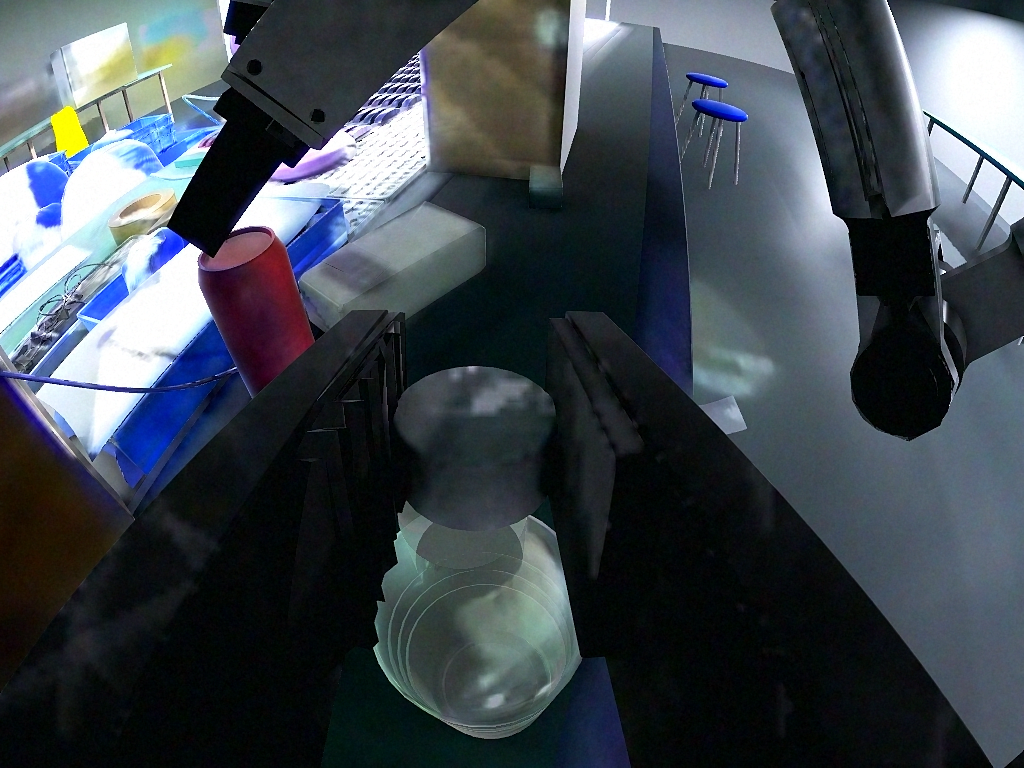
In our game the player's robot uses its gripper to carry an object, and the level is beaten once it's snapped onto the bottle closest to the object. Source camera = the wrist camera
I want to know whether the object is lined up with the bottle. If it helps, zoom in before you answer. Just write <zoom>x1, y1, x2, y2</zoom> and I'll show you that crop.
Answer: <zoom>330, 350, 580, 600</zoom>
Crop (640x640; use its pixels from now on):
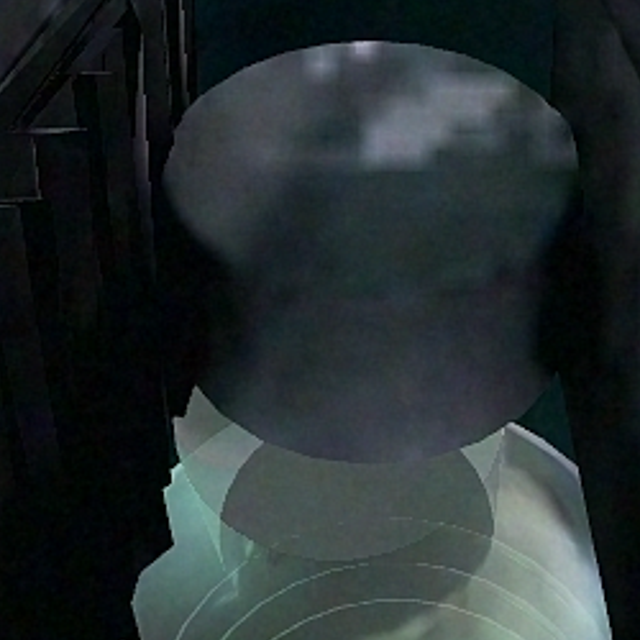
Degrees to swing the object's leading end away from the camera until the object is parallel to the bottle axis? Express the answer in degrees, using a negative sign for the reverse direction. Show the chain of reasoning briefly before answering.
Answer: Leading end at [372, 322]
10 mm back along its center line: [371, 201]
If it were straight, that would be at [365, 230]
The difference has a component of 30.5 px away from the camera
At about 13.66 px/mm, that's 30.5 / 13.66 = 2.2 mm
Its top leans asin(2.2 / 10) = 13° that way, so its leading end points towards the camera
=> +13
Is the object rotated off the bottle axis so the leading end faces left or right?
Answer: Left
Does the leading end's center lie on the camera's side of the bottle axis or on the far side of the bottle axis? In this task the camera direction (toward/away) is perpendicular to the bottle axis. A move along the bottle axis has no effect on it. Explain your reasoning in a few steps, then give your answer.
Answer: Leading end at [372, 322], bottle at [337, 406]
Gap along the axis ≈ 5.1 mm
Pushed straight on, it lands at [376, 363]
Its miss has a component of 39.2 px away from the camera
Scale that way ≈ 12.96 px/mm
Offset = 39.2 / 12.96 = 3.0 mm
=> Far side
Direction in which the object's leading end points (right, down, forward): [-0.04, 0.83, 0.55]
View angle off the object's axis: 45°
